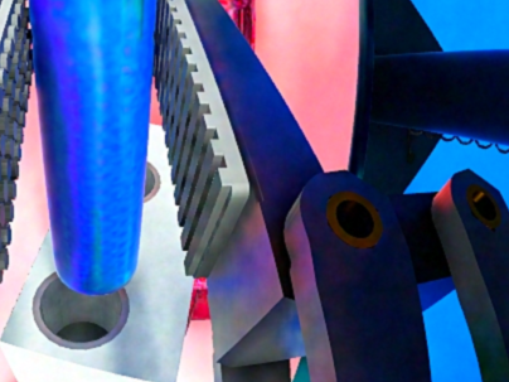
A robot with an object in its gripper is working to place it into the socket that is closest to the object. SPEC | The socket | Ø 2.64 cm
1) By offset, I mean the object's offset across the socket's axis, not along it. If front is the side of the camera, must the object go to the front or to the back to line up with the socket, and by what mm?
To the front, 6 mm.

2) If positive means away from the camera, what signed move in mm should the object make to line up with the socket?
-6 mm

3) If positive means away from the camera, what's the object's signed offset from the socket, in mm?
+6 mm

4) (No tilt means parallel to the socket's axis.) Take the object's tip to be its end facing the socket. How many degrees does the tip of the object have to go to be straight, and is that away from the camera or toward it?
6°, away from the camera

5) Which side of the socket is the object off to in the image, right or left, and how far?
Right, 5 mm
